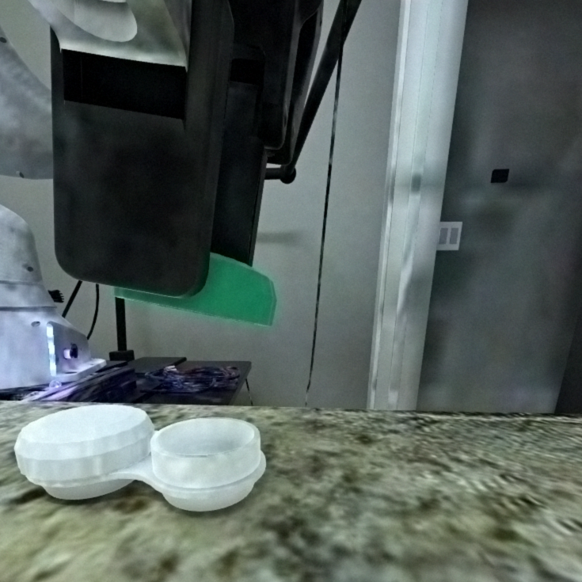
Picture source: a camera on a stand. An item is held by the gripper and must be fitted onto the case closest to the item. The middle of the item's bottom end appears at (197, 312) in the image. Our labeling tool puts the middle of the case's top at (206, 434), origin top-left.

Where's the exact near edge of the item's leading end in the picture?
(196, 311)
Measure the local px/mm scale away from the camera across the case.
1.5
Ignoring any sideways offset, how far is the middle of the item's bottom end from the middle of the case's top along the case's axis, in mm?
29.8 mm
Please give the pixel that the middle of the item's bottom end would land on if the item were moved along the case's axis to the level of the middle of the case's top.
(204, 444)
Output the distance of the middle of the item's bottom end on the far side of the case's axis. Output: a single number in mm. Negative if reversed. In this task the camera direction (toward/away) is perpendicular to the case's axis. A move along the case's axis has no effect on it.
-6.5
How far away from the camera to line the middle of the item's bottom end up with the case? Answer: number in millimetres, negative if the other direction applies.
6.5
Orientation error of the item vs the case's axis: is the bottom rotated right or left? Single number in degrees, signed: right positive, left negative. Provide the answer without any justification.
-11
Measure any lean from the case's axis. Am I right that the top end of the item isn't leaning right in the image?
No
